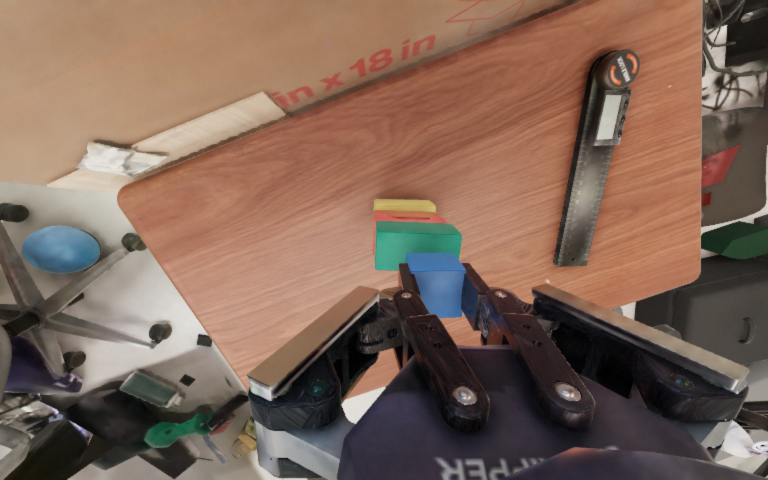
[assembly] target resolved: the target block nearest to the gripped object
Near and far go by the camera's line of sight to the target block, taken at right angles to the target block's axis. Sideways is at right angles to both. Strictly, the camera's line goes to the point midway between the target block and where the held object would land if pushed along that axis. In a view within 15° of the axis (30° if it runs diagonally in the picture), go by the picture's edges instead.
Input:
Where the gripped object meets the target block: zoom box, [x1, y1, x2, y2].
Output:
[340, 170, 530, 360]
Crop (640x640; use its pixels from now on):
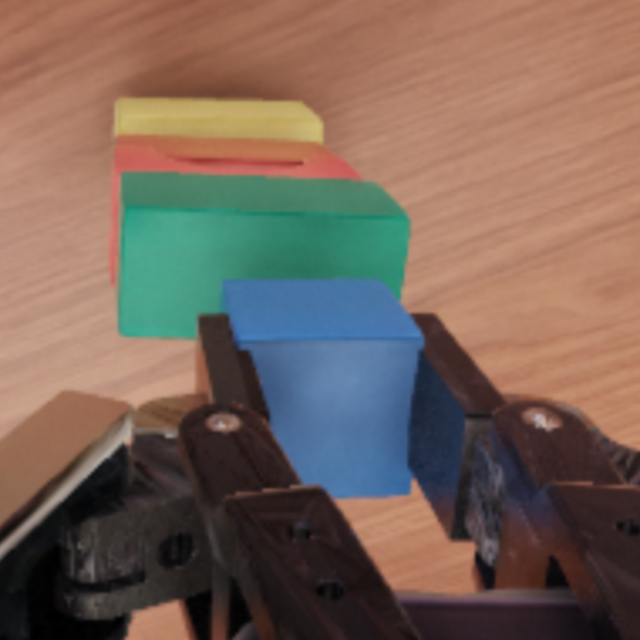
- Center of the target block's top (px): [263, 278]
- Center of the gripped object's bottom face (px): [297, 349]
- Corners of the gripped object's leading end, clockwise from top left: [220, 278], [381, 277], [371, 416], [216, 418]
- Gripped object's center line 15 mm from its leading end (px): [312, 384]
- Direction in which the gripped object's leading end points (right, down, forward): [-0.03, -0.29, 0.96]
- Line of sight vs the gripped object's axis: 26°
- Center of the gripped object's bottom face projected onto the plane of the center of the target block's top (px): [278, 310]
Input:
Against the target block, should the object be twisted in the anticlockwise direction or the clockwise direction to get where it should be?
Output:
clockwise
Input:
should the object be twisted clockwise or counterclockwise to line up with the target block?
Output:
clockwise
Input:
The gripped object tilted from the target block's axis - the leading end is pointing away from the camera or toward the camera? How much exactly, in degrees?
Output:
Away, 2°
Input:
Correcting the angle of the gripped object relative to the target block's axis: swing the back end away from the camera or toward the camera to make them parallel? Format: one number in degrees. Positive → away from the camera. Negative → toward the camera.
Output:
+2
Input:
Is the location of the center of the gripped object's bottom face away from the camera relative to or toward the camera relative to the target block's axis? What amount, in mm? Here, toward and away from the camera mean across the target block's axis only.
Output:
Away, 8.0 mm
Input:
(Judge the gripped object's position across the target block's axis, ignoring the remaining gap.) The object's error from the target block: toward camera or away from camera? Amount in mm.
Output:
Away from camera, 8.0 mm.
